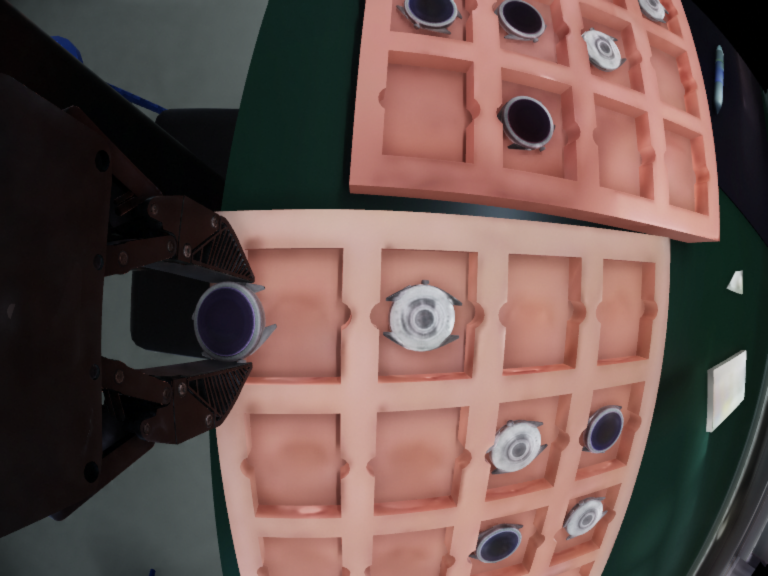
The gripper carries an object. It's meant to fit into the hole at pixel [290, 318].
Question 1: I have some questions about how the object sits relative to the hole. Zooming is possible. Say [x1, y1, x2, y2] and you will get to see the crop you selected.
[30, 150, 360, 480]
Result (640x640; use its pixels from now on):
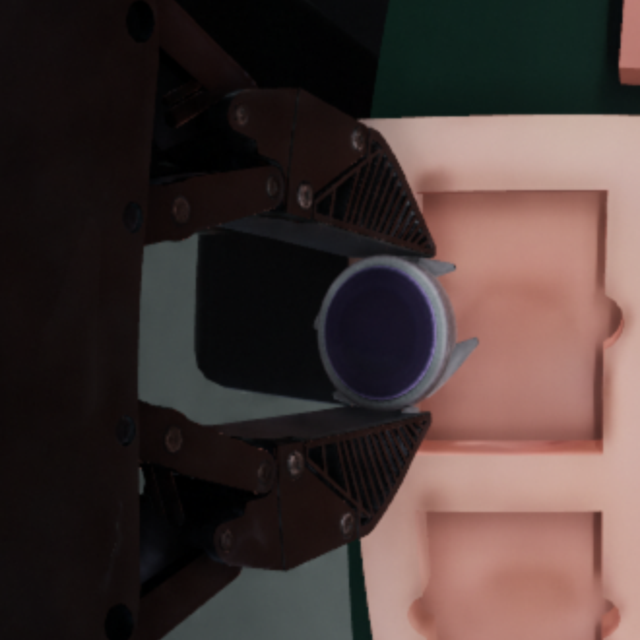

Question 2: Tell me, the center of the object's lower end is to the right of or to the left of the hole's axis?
left

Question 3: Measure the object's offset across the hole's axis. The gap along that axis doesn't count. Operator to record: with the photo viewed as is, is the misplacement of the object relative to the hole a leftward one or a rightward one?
Leftward

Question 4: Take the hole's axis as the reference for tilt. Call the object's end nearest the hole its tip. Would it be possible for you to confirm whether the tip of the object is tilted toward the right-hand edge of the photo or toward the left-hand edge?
It is tilted toward the right-hand edge.

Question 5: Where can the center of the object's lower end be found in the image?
(395, 333)

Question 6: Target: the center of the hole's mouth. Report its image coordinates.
(505, 326)

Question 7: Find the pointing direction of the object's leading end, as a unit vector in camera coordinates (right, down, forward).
[0.11, 0.11, 0.99]

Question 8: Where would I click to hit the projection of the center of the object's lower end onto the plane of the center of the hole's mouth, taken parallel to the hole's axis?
(409, 325)
